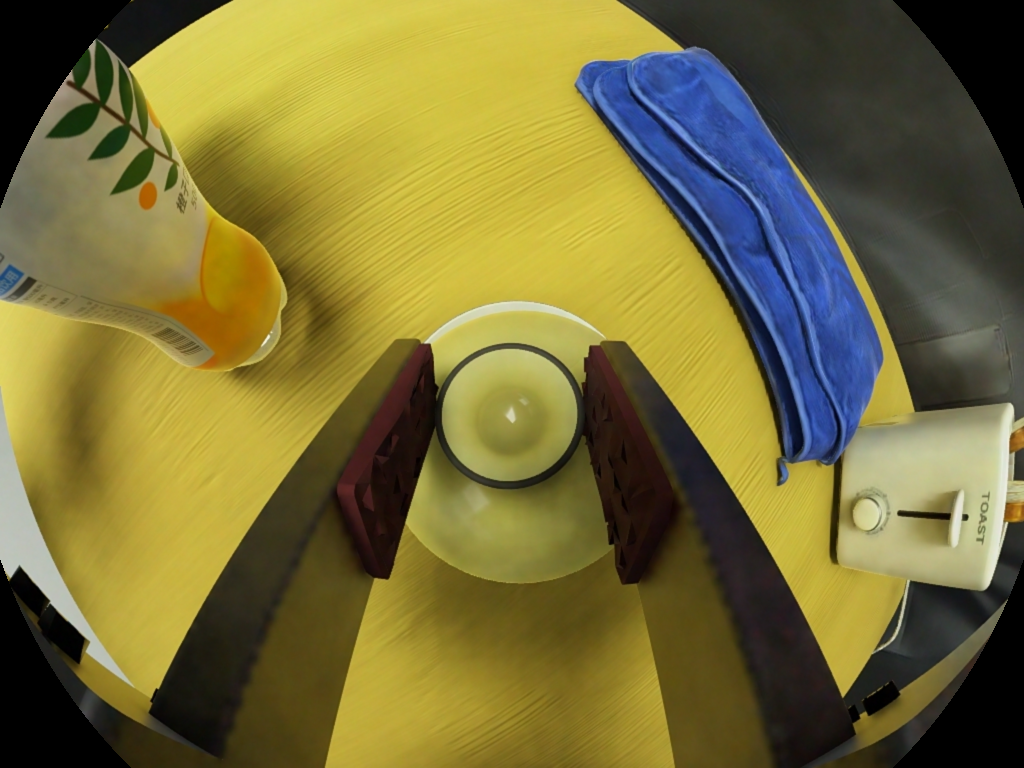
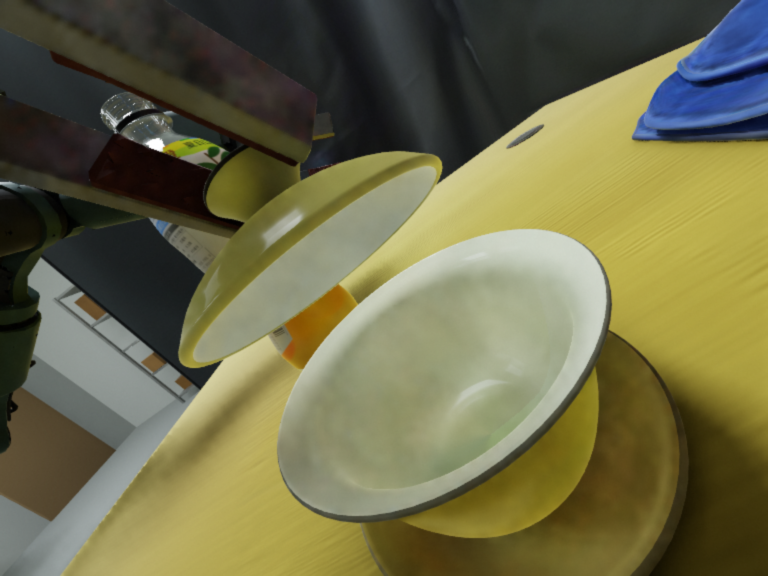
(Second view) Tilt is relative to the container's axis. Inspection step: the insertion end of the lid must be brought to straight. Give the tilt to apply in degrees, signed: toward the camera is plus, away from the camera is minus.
-19°
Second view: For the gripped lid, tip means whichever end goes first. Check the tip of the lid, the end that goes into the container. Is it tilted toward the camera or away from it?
Toward the camera
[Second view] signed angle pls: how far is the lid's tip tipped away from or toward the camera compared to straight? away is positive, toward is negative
-19°
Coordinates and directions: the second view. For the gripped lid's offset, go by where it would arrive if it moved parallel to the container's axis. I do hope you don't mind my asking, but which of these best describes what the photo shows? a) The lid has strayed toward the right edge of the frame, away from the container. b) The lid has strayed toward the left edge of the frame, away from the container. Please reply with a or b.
b
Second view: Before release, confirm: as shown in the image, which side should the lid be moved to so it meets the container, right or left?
Right
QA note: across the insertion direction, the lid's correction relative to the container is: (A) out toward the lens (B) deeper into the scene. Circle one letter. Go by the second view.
A
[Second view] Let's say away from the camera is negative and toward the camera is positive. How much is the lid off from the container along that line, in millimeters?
-4.7 mm
